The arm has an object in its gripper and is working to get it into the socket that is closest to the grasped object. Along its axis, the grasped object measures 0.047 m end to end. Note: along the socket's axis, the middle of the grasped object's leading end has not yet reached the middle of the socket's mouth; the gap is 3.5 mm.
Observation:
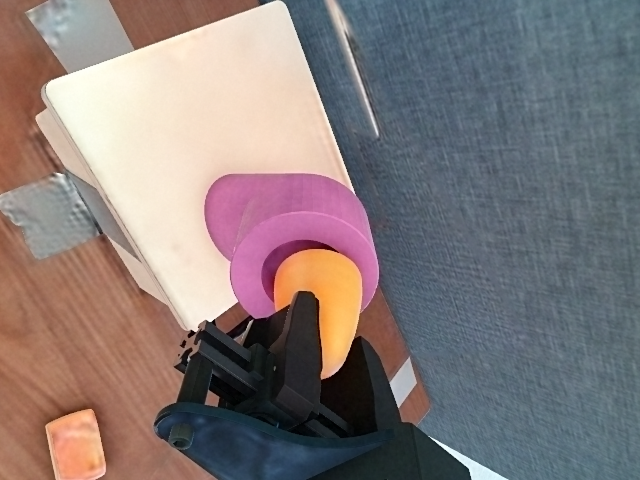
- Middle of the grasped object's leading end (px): (317, 282)
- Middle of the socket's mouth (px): (304, 278)
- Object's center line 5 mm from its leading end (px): (317, 291)
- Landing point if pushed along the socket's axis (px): (317, 278)

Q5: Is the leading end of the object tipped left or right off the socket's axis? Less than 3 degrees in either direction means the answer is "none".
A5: none

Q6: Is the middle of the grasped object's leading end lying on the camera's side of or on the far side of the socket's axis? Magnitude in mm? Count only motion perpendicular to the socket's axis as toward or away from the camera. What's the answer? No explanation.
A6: Camera's side, 0.1 mm

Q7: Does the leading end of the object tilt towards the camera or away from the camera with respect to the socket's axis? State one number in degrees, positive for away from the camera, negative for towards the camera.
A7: -5

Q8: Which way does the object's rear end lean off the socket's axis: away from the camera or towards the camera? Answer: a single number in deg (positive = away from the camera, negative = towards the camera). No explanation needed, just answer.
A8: 5
